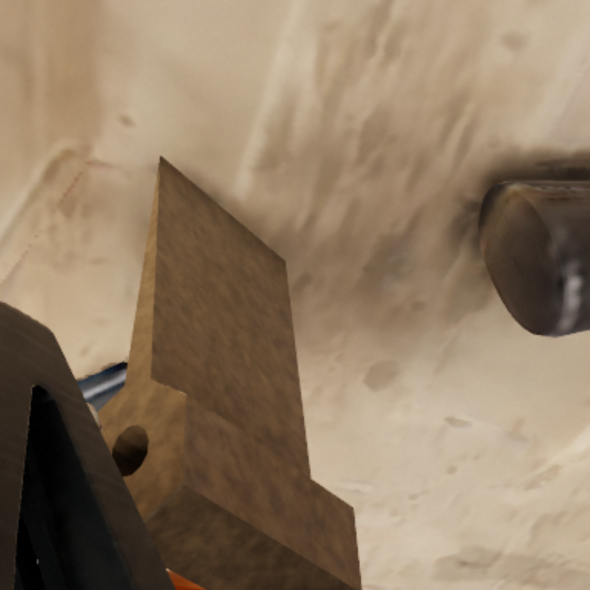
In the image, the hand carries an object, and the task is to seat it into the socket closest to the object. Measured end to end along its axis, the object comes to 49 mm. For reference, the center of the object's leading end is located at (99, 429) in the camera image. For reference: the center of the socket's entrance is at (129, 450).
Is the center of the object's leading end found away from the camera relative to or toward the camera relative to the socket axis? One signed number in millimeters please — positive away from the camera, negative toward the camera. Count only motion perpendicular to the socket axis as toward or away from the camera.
-9.2

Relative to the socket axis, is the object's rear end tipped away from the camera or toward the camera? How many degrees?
6 degrees toward

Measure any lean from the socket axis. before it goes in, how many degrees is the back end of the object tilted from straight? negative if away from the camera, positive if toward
+6°

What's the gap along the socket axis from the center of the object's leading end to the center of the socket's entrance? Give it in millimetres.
14.1 mm

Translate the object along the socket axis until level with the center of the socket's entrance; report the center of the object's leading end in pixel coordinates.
(168, 472)
